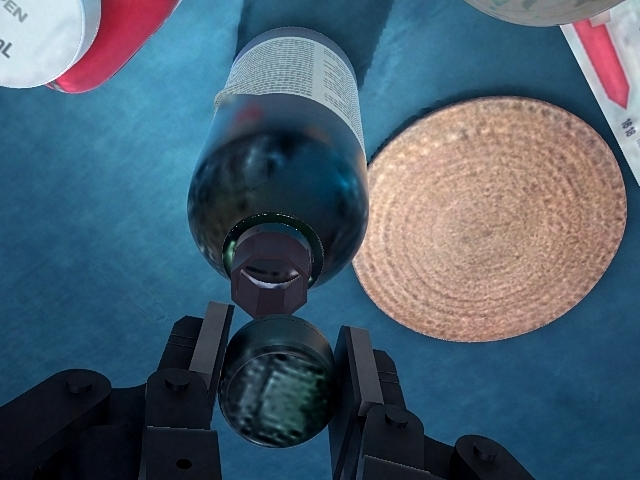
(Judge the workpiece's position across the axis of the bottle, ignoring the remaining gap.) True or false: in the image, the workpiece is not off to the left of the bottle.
True
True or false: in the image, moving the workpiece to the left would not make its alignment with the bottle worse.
True
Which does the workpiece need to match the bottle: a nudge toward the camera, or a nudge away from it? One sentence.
It needs a nudge toward the camera.
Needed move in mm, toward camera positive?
5.7 mm
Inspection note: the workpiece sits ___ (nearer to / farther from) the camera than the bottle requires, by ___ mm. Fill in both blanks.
Farther from, 5.7 mm
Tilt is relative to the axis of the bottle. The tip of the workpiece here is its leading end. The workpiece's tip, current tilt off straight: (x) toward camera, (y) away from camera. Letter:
y
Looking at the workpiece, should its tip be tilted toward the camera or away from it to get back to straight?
toward
